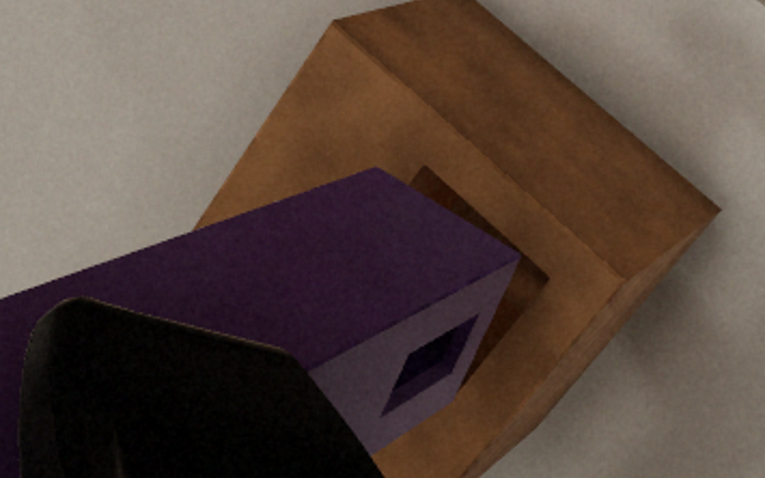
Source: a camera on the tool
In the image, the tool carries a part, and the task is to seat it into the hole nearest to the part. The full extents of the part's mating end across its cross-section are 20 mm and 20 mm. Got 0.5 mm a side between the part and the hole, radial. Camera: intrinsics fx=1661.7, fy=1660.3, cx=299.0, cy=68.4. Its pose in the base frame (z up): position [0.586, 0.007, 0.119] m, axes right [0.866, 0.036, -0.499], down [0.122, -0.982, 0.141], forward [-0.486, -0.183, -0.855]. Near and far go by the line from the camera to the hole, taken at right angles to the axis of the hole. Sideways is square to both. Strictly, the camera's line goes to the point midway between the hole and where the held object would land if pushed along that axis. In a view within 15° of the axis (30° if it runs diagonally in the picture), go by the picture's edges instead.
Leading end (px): [420, 279]
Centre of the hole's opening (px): [440, 279]
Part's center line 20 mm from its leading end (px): [335, 322]
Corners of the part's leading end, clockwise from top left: [384, 166], [525, 252], [457, 394], [324, 305]
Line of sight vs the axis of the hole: 30°
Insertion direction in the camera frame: [0.50, -0.14, 0.85]
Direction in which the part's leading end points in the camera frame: [0.51, -0.11, 0.85]
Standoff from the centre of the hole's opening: 17 mm
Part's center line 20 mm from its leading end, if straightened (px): [337, 327]
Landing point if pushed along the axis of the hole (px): [480, 245]
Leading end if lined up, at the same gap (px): [378, 315]
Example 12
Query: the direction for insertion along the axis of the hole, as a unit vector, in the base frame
[0.00, 0.00, -1.00]
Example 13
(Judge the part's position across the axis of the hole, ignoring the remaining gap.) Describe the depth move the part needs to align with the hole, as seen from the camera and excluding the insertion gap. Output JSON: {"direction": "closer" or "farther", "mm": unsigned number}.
{"direction": "farther", "mm": 7}
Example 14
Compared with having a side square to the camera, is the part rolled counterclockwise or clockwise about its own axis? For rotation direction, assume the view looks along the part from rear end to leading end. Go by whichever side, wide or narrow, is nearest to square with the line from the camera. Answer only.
Counterclockwise
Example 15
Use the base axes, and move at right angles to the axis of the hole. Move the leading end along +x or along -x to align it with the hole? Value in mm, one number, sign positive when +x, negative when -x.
-5
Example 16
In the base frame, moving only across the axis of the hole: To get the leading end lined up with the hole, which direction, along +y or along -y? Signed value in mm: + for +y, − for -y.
-5
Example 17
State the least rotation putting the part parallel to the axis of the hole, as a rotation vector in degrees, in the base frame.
[1, 1, 0]
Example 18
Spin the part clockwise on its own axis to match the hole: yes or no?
Yes
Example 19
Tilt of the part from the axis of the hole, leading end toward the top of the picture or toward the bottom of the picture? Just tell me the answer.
Down
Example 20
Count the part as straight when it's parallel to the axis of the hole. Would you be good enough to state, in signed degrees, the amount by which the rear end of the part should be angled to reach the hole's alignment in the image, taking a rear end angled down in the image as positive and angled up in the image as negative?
+2°
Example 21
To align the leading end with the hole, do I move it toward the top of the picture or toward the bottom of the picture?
Down
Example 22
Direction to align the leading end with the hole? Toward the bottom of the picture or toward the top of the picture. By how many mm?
1 mm down
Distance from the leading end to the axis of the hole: 7 mm
